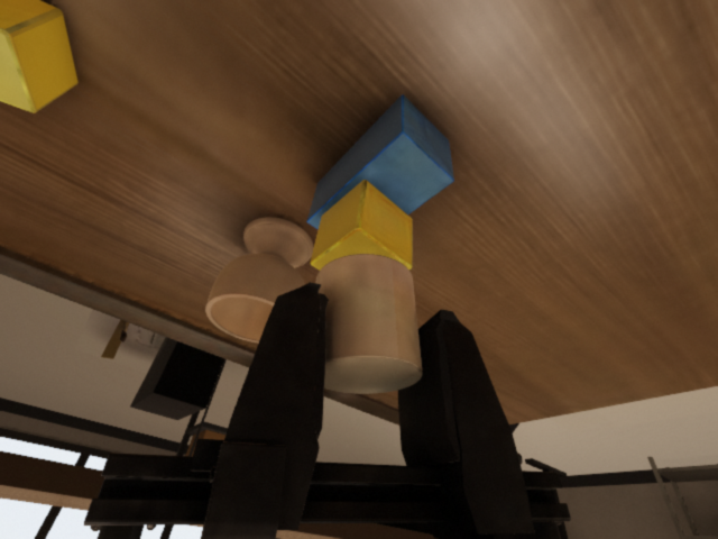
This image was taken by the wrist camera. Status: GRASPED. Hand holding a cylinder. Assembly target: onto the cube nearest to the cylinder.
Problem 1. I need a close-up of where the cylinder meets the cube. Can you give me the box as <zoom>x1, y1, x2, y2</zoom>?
<zoom>190, 130, 560, 500</zoom>
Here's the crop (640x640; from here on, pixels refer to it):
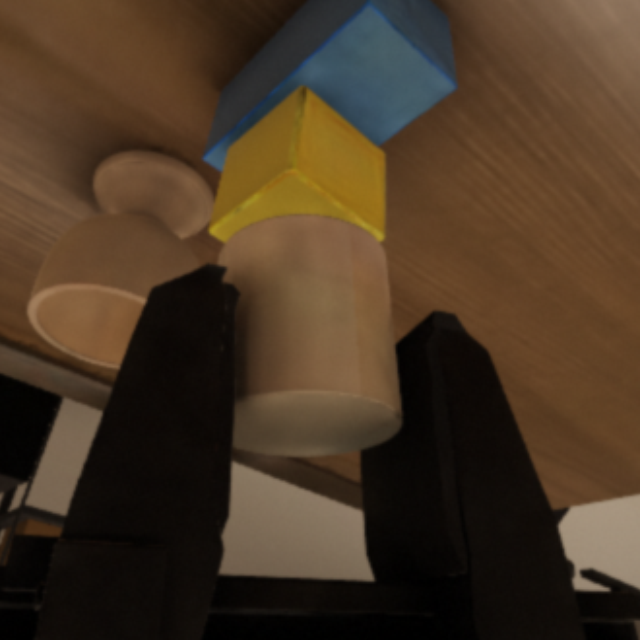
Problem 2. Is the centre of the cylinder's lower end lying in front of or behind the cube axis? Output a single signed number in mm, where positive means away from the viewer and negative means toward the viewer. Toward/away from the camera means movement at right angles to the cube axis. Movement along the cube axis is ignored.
-17.3
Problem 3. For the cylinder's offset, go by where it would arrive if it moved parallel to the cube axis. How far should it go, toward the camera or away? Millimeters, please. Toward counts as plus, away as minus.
-17.3 mm
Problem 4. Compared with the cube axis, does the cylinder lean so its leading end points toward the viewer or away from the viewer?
toward
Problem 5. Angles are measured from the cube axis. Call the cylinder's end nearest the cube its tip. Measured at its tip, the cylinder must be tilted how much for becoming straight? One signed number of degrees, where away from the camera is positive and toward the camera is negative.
+5°
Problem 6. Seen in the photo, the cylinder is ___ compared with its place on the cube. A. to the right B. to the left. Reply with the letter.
A
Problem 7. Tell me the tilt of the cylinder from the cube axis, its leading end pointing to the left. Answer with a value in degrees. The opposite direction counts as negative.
6
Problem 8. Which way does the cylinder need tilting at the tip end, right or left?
Right
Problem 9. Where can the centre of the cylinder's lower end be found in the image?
(302, 263)
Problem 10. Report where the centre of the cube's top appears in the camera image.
(295, 236)
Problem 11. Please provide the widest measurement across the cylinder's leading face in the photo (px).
166 px
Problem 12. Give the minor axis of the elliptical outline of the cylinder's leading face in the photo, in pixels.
92 px
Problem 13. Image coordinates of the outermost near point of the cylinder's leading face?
(309, 212)
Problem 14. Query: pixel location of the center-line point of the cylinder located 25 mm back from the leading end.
(303, 398)
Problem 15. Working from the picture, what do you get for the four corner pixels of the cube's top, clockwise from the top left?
(204, 232), (291, 167), (388, 240), (298, 290)
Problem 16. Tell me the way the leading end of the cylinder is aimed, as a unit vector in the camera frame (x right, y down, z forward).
[0.00, -0.82, 0.58]
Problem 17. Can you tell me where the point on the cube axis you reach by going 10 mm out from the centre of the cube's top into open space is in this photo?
(290, 271)
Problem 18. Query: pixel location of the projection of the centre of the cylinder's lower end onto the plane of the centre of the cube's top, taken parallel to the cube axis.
(310, 182)
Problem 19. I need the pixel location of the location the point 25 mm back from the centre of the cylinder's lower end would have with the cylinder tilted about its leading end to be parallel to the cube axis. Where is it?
(288, 391)
